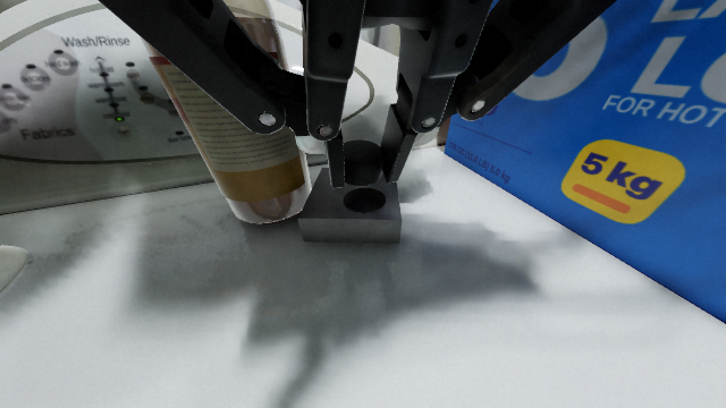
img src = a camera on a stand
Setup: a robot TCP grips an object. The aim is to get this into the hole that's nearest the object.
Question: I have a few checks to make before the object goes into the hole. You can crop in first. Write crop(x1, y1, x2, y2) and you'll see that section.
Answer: crop(280, 110, 410, 240)
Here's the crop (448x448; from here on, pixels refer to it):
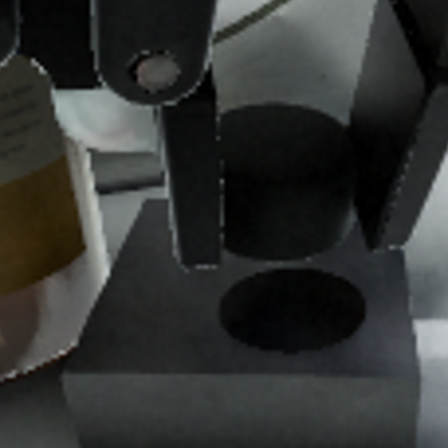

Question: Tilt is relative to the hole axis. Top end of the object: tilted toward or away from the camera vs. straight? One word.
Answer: toward

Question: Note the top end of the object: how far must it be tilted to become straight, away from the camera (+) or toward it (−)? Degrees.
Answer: 9°

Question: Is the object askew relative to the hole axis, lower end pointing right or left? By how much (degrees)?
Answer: 3° left

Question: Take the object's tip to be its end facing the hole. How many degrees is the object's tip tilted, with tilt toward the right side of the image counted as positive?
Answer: -3°

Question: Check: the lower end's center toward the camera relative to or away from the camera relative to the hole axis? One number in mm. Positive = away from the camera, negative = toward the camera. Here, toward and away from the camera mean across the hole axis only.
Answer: -1.1

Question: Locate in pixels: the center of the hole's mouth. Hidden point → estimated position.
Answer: [292, 306]

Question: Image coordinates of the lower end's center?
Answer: [274, 212]

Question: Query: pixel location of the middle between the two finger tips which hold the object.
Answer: [284, 216]

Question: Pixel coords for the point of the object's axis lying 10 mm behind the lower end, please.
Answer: [275, 165]

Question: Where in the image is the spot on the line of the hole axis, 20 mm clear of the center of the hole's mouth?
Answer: [289, 219]

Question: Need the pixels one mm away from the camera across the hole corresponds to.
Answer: 2.8

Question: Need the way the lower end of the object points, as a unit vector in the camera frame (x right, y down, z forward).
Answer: [-0.03, 0.71, 0.71]

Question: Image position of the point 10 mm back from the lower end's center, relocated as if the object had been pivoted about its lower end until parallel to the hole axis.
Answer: [272, 161]

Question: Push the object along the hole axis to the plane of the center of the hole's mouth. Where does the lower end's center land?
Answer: [279, 310]
